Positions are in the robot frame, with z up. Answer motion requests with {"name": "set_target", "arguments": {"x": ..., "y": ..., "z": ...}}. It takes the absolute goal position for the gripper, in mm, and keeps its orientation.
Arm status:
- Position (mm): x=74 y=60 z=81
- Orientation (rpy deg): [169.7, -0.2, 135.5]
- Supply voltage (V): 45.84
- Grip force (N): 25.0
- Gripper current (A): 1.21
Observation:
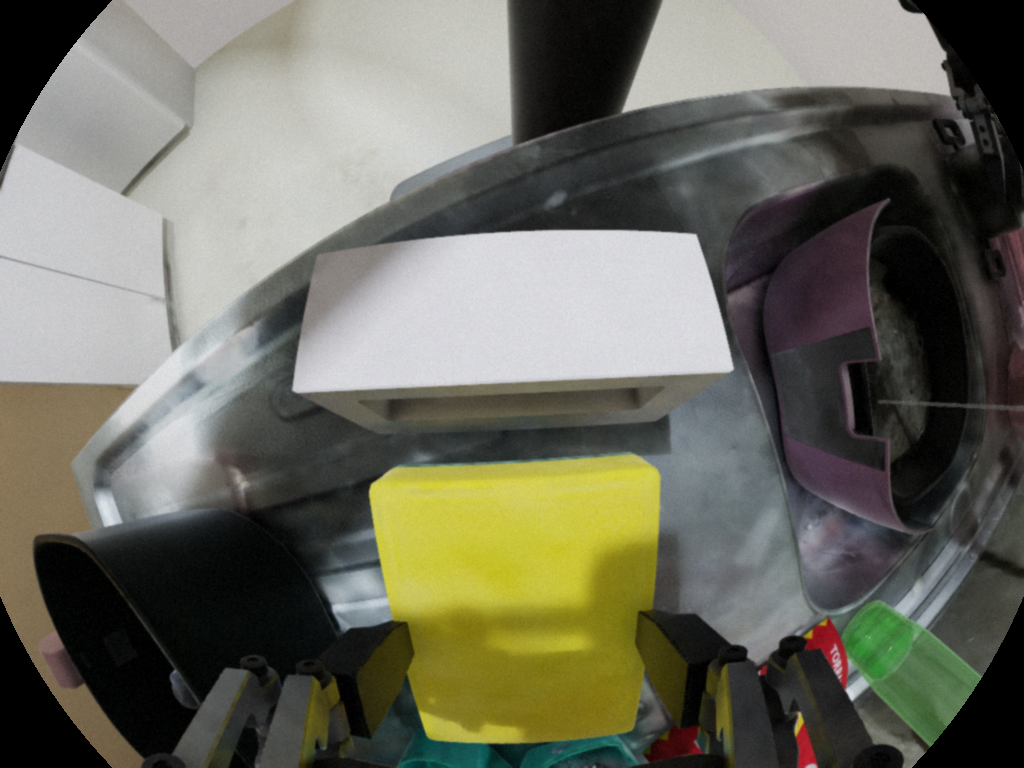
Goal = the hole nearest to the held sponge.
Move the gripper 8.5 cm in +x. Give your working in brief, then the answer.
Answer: Now at x=74 y=60 z=81
Move by x=85 y=0 z=0
x: 74 + 85 = 159
y: 60 + 0 = 60
z: 81 + 0 = 81
Final answer: {"name": "set_target", "arguments": {"x": 159, "y": 60, "z": 81}}
